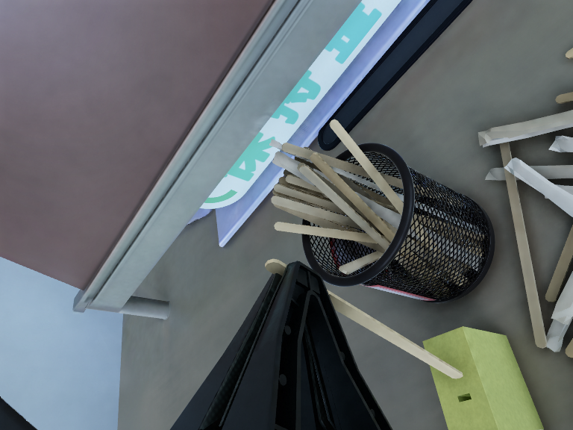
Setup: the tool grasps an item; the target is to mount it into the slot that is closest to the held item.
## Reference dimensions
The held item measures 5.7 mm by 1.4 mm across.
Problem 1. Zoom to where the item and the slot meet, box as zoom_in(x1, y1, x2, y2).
zoom_in(400, 320, 500, 420)
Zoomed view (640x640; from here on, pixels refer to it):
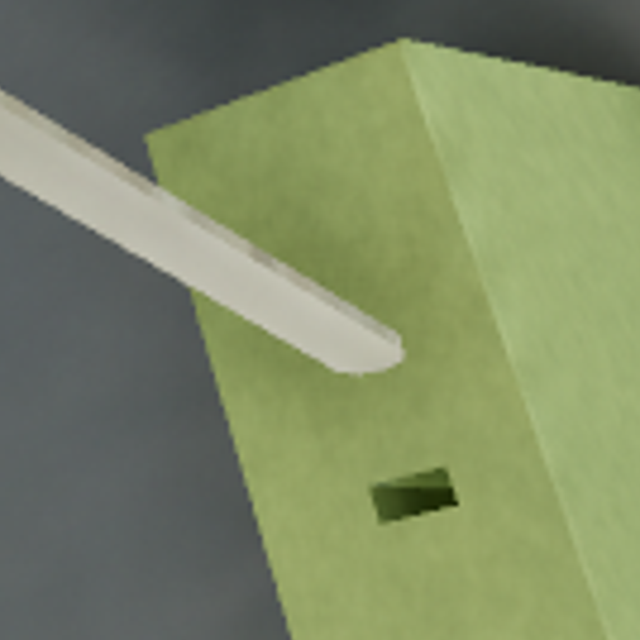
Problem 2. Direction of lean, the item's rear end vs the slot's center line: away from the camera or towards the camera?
Towards
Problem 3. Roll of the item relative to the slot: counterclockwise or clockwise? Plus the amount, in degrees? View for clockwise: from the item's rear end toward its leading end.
Counterclockwise, 4°
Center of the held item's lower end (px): [381, 361]
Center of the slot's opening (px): [412, 495]
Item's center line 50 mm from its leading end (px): [54, 165]
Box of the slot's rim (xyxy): [367, 466, 458, 524]
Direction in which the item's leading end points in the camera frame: [0.69, 0.49, 0.53]
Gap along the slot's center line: 5.2 mm
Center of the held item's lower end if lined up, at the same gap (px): [377, 494]
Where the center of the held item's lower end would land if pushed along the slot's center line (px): [416, 363]
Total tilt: 14°
